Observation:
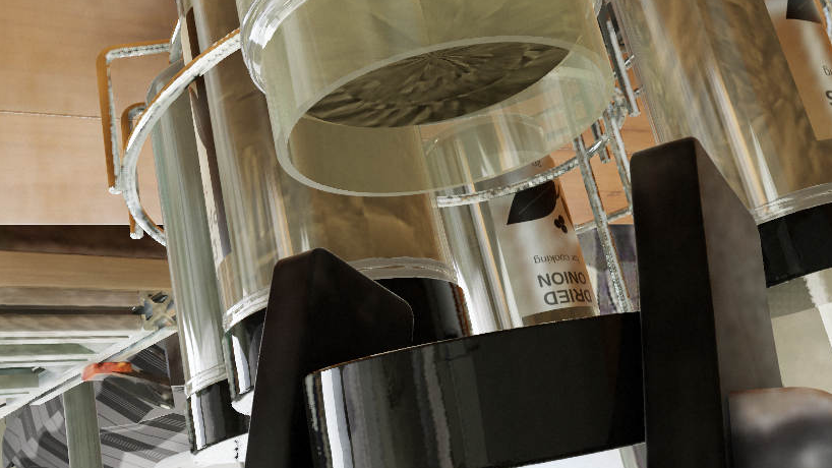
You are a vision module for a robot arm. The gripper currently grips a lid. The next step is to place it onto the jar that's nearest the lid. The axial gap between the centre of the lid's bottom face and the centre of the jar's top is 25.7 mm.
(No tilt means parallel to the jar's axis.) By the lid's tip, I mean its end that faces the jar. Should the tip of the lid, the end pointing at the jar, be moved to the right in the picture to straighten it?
No
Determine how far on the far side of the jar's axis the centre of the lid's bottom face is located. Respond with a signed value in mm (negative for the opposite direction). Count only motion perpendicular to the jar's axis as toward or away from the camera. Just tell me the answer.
5
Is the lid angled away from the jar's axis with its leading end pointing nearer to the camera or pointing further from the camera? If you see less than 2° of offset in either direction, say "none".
nearer
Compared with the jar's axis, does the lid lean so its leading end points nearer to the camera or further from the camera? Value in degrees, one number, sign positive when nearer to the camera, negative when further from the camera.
6
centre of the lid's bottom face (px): [501, 346]
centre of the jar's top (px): [449, 128]
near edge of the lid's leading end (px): [495, 330]
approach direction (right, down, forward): [-0.24, -0.93, 0.29]
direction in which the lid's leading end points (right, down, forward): [-0.17, -0.97, 0.19]
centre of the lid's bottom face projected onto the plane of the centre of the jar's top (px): [452, 145]
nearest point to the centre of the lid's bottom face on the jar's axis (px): [500, 338]
